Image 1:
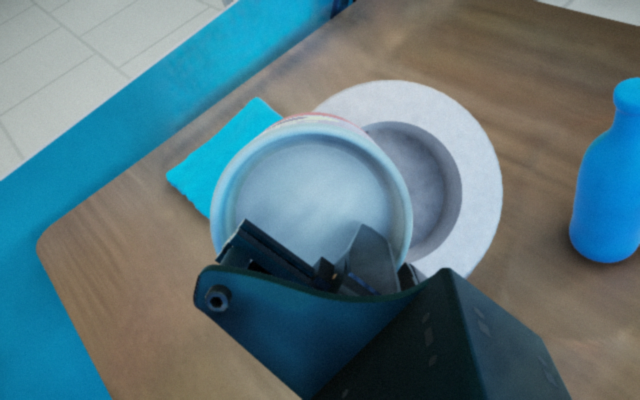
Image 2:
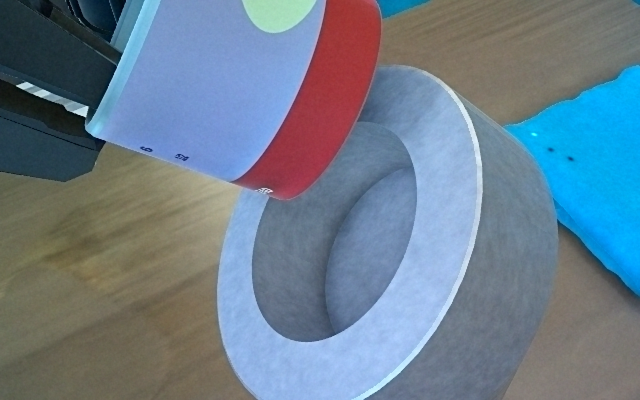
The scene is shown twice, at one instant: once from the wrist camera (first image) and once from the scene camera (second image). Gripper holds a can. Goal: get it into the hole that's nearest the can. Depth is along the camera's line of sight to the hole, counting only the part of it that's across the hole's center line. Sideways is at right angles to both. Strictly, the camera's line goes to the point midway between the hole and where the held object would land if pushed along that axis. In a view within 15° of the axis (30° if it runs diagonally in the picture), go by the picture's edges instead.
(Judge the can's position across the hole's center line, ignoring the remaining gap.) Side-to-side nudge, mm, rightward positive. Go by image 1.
34.9 mm
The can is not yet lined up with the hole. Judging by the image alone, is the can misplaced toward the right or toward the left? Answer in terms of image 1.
Toward the left
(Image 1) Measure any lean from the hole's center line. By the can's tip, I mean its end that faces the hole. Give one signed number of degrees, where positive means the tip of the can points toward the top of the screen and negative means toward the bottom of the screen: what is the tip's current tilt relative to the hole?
14
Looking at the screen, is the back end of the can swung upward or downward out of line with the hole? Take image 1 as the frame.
downward
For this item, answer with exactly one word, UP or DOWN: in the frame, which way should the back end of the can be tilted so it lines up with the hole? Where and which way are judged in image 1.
UP
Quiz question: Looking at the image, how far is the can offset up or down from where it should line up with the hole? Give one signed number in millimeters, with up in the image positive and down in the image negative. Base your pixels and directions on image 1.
+3.2 mm
